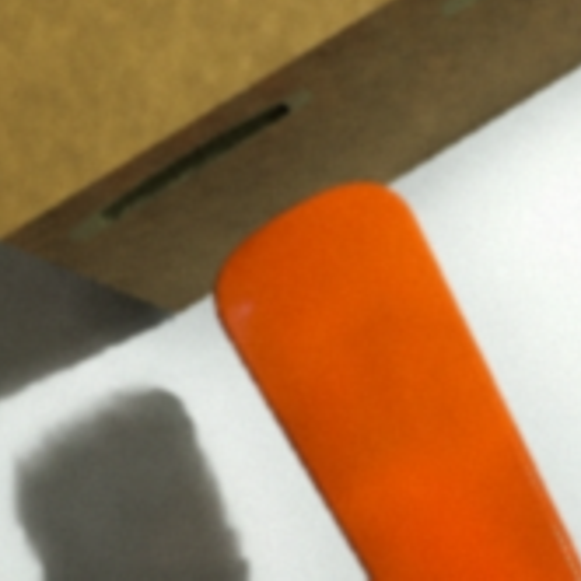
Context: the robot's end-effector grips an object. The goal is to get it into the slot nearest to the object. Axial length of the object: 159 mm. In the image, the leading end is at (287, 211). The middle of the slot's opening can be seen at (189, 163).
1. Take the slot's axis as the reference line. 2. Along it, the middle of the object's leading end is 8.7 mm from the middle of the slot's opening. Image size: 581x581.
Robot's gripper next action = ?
Shift the object 6.6 mm left and 3.2 mm towards the camera. Then slide it straight in.
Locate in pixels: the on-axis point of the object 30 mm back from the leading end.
(427, 478)
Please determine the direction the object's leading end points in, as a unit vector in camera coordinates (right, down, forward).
[-0.47, -0.79, 0.39]
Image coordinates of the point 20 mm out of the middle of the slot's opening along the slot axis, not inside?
(278, 333)
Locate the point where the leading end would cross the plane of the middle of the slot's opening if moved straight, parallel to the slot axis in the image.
(248, 141)
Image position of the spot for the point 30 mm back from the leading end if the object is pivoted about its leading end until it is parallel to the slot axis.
(432, 475)
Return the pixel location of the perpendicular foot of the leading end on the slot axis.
(227, 235)
